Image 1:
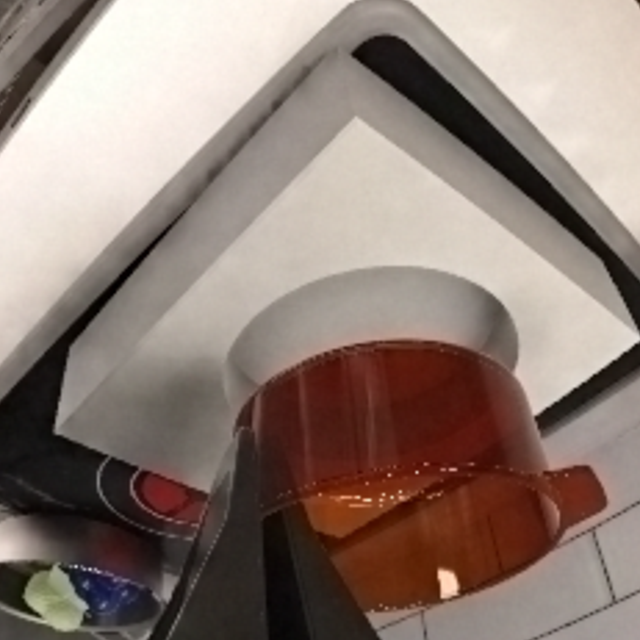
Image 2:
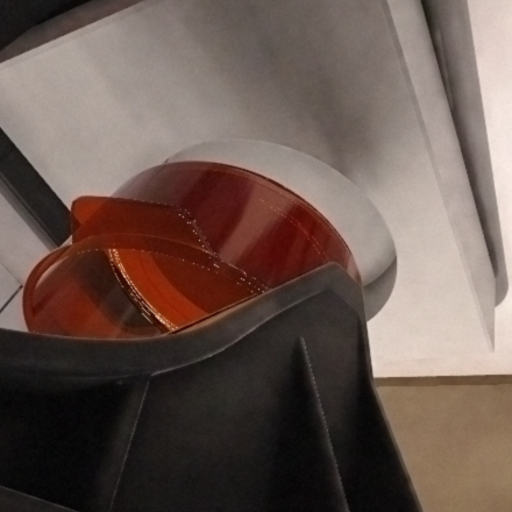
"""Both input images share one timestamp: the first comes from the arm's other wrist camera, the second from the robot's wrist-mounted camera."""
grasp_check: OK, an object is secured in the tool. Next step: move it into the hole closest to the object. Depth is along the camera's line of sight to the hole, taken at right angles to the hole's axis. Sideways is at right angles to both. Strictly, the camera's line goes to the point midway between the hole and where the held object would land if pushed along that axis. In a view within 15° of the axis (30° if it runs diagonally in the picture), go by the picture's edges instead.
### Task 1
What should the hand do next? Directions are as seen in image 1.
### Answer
Swing the object's tail end 2 degrees nearer to the camera, pivoting on its leading end. Shift the object 6.5 mm nearer to the camera. Then push it straight in.
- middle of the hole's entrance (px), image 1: (374, 378)
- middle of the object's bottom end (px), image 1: (380, 427)
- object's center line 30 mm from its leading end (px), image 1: (393, 526)
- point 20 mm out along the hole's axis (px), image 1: (384, 436)
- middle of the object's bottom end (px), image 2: (234, 274)
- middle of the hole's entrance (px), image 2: (265, 255)
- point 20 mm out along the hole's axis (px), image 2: (246, 301)
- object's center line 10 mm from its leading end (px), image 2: (222, 297)
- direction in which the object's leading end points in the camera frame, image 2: [0.24, -0.69, 0.69]
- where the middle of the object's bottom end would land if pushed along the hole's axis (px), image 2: (246, 247)
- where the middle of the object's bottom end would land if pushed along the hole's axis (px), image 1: (374, 392)
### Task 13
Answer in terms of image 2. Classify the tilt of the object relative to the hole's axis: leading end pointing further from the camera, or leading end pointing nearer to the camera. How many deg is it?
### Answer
further, 2 degrees
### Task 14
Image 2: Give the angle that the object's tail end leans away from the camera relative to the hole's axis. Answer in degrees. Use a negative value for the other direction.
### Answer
-2
